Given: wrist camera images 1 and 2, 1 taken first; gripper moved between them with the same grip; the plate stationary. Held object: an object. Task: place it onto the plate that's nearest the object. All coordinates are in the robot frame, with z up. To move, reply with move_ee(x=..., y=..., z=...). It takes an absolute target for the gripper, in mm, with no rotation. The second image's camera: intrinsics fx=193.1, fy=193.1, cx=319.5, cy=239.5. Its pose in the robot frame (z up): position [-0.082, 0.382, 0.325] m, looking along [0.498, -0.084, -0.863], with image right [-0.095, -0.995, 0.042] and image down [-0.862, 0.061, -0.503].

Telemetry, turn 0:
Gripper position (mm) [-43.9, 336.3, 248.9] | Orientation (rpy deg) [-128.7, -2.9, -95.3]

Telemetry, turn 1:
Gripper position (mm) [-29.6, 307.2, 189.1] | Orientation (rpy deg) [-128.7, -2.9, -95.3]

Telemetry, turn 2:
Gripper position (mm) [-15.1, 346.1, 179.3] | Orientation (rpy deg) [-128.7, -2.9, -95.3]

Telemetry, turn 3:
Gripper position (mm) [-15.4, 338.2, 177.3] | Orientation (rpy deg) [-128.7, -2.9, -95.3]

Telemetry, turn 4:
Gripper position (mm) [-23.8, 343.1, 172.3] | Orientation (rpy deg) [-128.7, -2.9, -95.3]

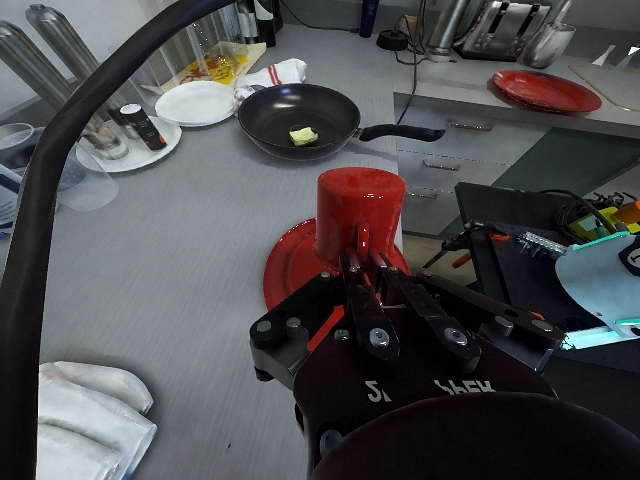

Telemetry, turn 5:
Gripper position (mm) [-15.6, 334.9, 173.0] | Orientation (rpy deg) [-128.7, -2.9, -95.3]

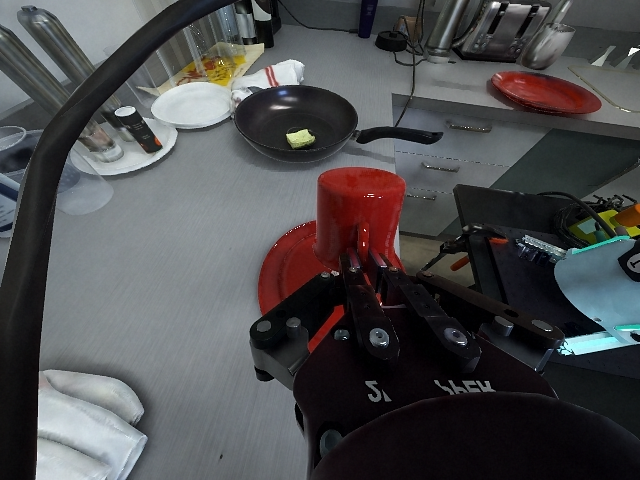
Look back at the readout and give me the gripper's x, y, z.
[-15.6, 334.9, 173.0]

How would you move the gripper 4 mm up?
move_ee(x=-15.6, y=334.9, z=177.0)
